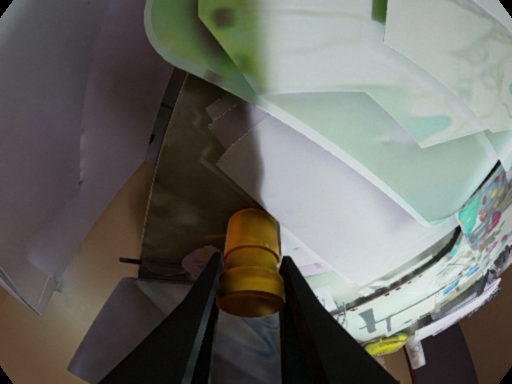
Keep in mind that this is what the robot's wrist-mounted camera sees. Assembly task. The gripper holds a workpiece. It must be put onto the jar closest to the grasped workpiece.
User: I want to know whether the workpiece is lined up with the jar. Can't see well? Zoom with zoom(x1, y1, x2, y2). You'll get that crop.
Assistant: zoom(210, 230, 310, 330)
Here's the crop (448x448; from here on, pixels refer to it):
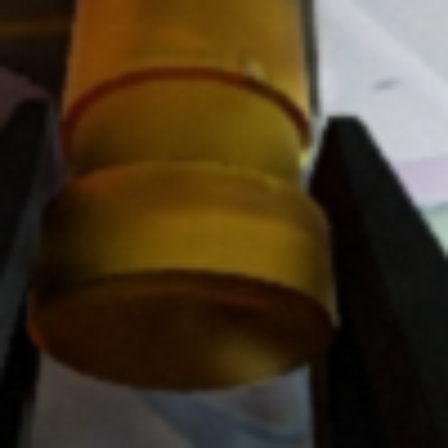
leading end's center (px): x=183, y=241
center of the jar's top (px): x=184, y=225
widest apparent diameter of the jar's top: 241 px
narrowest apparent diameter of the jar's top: 120 px
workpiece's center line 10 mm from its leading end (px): x=181, y=331
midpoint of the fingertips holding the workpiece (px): x=186, y=144
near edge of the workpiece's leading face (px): x=184, y=160
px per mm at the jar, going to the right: 9.9
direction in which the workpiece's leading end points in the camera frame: [0.00, -0.58, 0.82]
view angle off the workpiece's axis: 59.9°
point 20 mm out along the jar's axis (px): x=181, y=407
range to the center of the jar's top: 10.0 cm
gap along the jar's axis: 3.1 mm
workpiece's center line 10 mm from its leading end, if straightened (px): x=181, y=331
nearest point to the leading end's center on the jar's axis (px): x=183, y=251
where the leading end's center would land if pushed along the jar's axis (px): x=183, y=214
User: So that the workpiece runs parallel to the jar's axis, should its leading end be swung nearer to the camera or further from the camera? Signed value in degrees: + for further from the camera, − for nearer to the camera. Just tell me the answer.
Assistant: -0.2
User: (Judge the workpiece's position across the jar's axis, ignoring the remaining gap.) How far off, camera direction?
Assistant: 2.2 mm too close to the camera.
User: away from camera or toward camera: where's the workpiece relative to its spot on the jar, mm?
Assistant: toward camera, 2.2 mm
